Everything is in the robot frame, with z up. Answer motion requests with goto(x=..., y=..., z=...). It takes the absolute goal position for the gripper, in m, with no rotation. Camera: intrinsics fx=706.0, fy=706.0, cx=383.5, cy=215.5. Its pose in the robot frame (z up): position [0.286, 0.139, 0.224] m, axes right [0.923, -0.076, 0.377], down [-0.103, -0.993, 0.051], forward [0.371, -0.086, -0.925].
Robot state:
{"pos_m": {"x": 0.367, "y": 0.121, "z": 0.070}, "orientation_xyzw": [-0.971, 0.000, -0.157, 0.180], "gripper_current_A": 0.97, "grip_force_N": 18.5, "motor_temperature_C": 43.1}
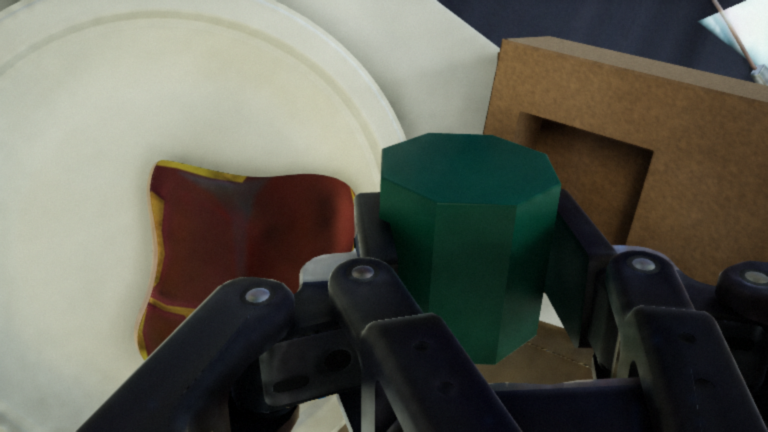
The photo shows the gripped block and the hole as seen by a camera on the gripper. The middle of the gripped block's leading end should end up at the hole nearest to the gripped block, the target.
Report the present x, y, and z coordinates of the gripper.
{"x": 0.367, "y": 0.121, "z": 0.070}

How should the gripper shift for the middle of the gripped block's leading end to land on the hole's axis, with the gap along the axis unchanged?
goto(x=0.367, y=0.119, z=0.070)
